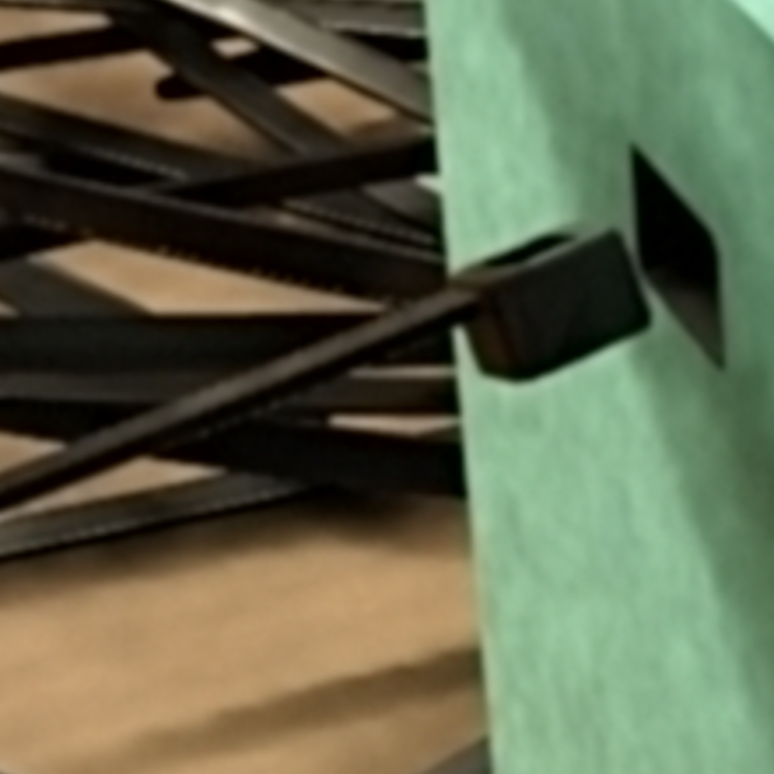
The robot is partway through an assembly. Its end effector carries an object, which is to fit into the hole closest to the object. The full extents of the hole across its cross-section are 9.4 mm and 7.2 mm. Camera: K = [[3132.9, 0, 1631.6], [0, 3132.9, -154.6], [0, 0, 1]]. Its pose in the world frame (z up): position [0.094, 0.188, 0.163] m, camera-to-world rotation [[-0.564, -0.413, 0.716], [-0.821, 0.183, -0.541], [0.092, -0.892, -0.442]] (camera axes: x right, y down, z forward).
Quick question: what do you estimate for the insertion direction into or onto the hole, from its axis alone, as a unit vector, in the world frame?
[0.07, -1.00, 0.00]
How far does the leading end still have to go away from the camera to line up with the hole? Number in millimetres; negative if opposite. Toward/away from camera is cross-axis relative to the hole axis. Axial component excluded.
0.2
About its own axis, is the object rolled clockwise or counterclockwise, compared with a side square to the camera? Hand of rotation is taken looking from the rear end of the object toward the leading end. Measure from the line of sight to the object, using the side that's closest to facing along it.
clockwise
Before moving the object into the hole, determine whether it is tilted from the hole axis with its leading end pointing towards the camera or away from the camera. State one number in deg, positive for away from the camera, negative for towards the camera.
-1
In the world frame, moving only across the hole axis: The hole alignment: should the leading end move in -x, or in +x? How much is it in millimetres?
0.1 mm +x
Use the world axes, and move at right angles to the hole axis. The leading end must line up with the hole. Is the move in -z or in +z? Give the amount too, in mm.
0.2 mm -z
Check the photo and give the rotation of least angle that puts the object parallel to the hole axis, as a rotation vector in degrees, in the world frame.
[4, 0, -1]
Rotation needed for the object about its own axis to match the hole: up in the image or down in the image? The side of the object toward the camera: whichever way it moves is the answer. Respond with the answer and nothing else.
down
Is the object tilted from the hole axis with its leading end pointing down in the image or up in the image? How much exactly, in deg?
4° up
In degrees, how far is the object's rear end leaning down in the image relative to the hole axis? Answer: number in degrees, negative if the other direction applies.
4
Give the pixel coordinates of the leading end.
(624, 269)
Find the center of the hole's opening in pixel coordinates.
(676, 255)
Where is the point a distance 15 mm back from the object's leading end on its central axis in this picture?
(300, 392)
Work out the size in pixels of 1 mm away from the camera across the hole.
6.9
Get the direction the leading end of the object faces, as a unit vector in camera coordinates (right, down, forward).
[0.77, -0.29, 0.58]
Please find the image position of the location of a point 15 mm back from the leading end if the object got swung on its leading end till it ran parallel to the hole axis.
(294, 369)
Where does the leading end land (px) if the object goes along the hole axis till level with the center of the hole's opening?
(676, 252)
